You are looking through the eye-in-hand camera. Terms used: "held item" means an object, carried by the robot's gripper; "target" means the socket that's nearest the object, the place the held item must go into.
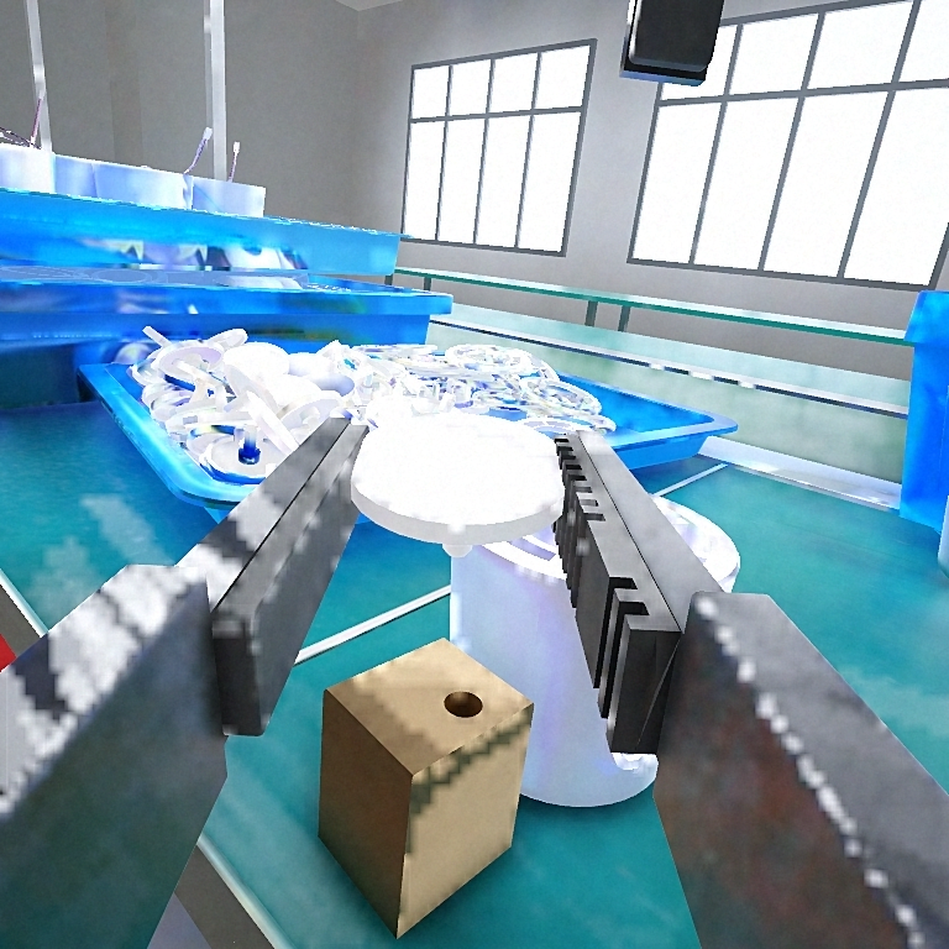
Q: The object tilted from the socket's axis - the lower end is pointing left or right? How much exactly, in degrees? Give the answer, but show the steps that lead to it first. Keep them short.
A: Lower end at (457,551)
10 mm back along its center line: (459,496)
If it were straight, that would be at (463,491)
The difference has a component of 3.1 px left
At about 6.68 px/mm, that's 3.1 / 6.68 = 0.5 mm
Its rear end leans asin(0.5 / 10) = 3° that way, so its lower end points right
Answer: right, 3 deg
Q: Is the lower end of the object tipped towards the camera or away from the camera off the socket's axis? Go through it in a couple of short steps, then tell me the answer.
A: If it were straight, the object would be seen about 64° from end-on
It's seen about 53° from end-on
Its rear end leans 64 - 53 = 11° towards the camera, so its lower end points away from the camera
Answer: away
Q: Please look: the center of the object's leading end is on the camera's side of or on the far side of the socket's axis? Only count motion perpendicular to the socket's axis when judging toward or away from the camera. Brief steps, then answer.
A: Lower end at (457,551), socket at (463,704)
Gap along the axis ≈ 27.2 mm
Pushed straight in, it lands at (441,695)
Its miss has a component of 5.8 px away from the camera
Scale that way ≈ 3.92 px/mm
Offset = 5.8 / 3.92 = 1.5 mm
Answer: far side
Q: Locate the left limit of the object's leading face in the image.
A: (442,550)
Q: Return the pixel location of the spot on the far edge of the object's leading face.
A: (458,542)
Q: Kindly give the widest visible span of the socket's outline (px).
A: 39 px
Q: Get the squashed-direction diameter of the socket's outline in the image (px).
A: 26 px
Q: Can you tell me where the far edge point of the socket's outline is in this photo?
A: (464,691)
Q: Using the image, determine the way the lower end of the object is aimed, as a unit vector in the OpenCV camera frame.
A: [-0.05, 0.87, 0.49]
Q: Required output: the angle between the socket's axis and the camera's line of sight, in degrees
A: 51 deg
